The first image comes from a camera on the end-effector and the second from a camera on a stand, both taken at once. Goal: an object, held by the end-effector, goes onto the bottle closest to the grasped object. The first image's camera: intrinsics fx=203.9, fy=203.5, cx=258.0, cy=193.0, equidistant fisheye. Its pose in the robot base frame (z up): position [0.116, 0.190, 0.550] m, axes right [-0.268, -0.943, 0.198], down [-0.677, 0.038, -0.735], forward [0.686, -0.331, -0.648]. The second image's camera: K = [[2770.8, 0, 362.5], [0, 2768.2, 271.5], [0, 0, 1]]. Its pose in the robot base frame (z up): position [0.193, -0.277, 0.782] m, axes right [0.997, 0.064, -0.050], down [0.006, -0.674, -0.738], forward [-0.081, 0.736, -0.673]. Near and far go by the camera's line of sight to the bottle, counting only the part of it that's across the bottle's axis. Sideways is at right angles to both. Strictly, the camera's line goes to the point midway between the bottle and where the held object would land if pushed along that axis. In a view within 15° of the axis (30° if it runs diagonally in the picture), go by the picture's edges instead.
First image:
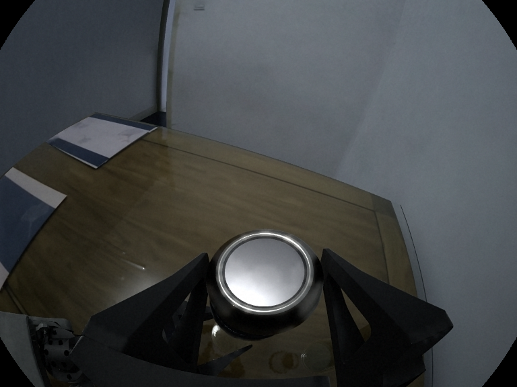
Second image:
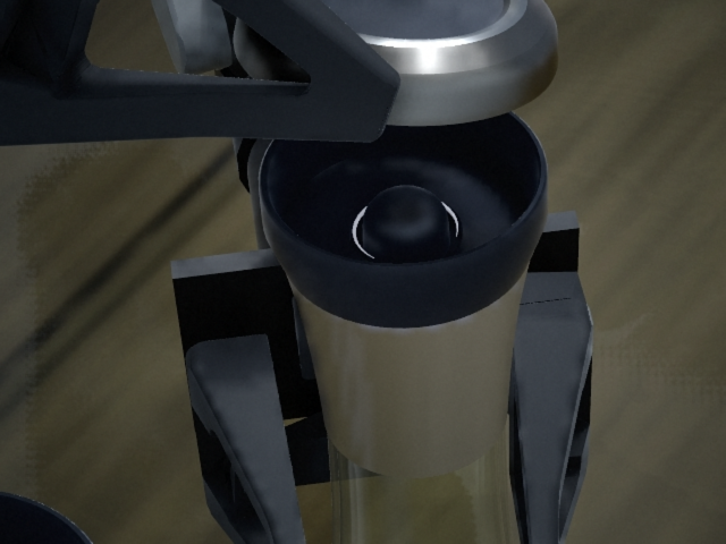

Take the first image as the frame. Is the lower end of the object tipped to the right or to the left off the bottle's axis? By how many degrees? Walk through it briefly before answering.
Lower end at [264, 279]
10 mm back along its center line: [264, 271]
If it were straight, that would be at [269, 272]
The difference has a component of 4.4 px to the left
At about 1.94 px/mm, that's 4.4 / 1.94 = 2.3 mm
Its top leans asin(2.3 / 10) = 13° that way, so its lower end points to the right
Answer: 13 deg right
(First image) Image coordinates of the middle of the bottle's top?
[253, 297]
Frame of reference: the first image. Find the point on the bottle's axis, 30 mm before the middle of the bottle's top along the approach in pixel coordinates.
[263, 280]
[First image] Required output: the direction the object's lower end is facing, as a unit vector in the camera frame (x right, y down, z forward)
[0.03, 0.78, 0.63]
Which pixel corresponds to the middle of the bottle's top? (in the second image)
[402, 170]
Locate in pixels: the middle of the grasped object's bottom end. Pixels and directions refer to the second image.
[395, 51]
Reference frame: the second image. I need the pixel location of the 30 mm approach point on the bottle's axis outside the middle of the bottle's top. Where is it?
[396, 54]
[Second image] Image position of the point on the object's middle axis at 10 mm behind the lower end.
[399, 5]
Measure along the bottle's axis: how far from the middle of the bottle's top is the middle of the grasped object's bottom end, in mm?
31.3 mm
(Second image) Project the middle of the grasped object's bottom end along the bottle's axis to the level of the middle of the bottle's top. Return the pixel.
[402, 172]
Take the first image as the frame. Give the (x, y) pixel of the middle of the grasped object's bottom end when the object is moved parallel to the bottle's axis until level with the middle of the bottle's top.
[254, 297]
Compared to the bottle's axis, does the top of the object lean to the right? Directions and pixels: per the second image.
Yes
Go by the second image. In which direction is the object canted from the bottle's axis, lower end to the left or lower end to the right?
Left
